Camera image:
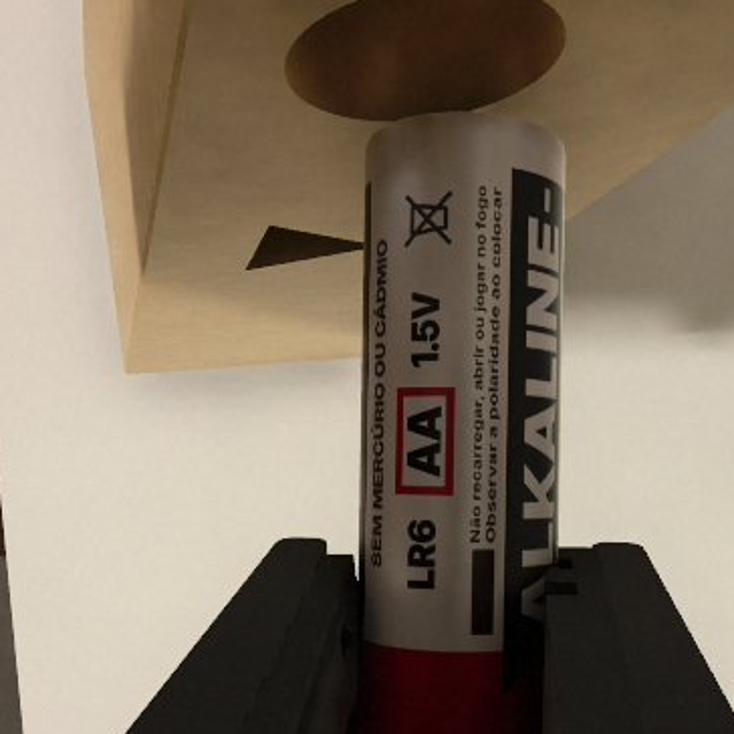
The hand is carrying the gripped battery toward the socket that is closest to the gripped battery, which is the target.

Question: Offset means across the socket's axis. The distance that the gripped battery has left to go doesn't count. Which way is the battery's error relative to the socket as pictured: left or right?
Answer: Right
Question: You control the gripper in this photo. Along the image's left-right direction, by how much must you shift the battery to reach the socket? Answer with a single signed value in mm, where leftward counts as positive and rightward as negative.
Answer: +2 mm
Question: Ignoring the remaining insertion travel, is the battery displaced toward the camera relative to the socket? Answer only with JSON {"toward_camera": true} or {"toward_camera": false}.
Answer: {"toward_camera": false}
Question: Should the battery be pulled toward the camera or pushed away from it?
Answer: pulled
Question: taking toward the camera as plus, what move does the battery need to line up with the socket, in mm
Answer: +6 mm
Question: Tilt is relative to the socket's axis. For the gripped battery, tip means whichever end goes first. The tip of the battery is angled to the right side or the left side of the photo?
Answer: It is angled to the right side.
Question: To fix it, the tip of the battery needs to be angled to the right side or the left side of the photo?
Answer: It needs to be angled to the left side.
